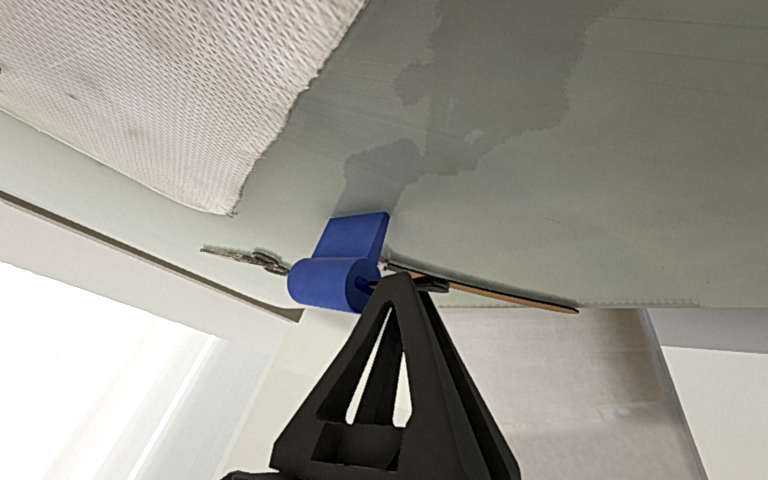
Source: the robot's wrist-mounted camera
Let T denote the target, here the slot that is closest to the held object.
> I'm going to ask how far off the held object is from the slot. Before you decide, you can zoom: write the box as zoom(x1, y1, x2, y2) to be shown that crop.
zoom(320, 210, 480, 370)
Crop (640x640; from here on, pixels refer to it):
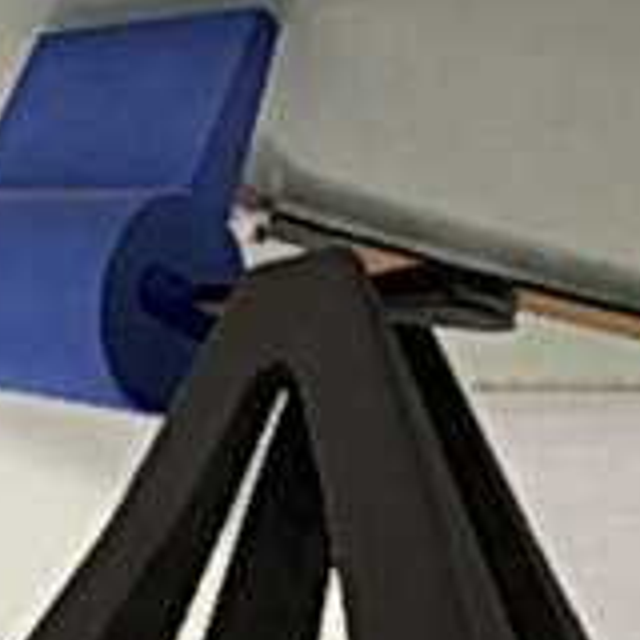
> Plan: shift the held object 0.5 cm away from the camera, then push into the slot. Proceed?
Not yet. That move goes the wrong way. Tilt the held object's tail end 5° down in the image, pivoting on its leading end. Roll it 7° clockwise, as seen from its tail end. Shift the held object 0.5 cm toward the camera. Then push it straight in.
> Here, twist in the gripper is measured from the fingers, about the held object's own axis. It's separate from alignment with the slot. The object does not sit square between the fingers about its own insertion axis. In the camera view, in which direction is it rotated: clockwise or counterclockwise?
Counterclockwise
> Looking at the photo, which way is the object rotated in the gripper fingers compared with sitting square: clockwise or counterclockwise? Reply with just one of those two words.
counterclockwise
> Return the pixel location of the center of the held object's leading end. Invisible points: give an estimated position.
(216, 304)
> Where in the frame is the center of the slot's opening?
(179, 303)
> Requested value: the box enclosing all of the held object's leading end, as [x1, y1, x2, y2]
[186, 282, 245, 325]
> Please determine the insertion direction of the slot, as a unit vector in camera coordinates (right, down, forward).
[-0.78, 0.04, 0.62]
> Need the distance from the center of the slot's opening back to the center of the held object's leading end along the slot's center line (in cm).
0.2 cm
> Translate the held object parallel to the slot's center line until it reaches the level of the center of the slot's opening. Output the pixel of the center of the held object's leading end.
(204, 303)
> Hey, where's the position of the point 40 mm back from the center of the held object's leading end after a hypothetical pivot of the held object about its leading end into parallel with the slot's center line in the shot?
(499, 328)
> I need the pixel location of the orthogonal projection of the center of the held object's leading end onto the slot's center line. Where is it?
(191, 304)
